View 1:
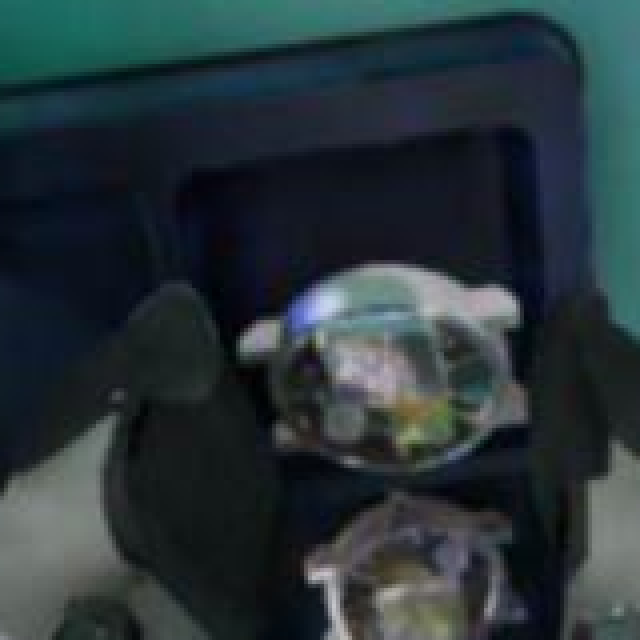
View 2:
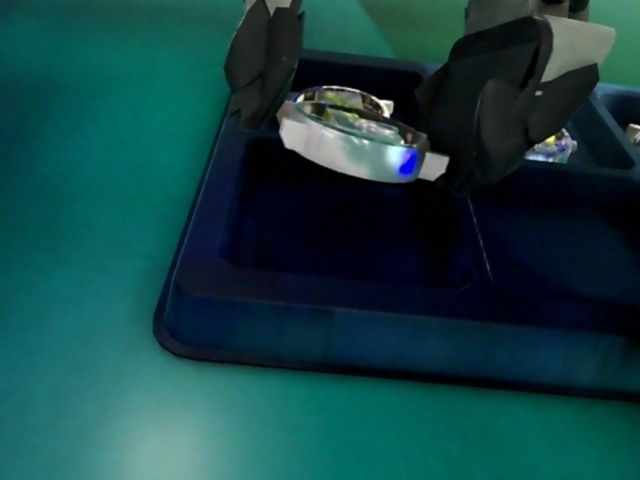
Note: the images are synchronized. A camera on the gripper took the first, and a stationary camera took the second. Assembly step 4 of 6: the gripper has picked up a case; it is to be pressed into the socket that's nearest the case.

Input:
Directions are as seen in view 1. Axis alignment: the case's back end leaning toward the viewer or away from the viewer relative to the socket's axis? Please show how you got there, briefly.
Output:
If it were straight, the case would be seen about 29° from end-on
It's seen about 43° from end-on
Its back end leans 43 - 29 = 14° away from the viewer, so its leading end points toward the viewer
Answer: Away
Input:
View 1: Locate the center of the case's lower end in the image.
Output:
(387, 348)
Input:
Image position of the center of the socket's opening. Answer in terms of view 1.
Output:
(373, 316)
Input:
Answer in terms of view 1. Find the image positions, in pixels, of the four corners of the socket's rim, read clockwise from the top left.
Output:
(169, 174), (531, 120), (554, 441), (230, 493)
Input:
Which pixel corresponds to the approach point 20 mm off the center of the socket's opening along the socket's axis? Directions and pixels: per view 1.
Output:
(389, 372)
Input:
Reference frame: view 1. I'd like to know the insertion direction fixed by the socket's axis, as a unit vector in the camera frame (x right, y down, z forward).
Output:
[-0.07, -0.27, 0.96]
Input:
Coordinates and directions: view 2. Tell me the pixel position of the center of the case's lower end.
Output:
(352, 158)
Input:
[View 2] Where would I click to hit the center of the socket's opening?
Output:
(346, 202)
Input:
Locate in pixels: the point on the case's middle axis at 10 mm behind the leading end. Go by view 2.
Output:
(362, 121)
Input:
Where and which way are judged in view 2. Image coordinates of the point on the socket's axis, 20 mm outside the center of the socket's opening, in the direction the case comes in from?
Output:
(357, 138)
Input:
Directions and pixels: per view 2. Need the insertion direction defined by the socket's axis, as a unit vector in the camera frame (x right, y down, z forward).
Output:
[-0.11, 0.78, 0.61]
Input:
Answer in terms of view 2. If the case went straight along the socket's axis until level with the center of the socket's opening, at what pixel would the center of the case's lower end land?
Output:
(344, 205)
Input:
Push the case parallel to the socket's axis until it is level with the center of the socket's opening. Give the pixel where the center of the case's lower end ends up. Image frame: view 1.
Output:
(375, 309)
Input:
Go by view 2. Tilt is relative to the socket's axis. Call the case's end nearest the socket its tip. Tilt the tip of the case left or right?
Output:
Right
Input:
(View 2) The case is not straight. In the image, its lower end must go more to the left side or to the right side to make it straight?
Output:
right
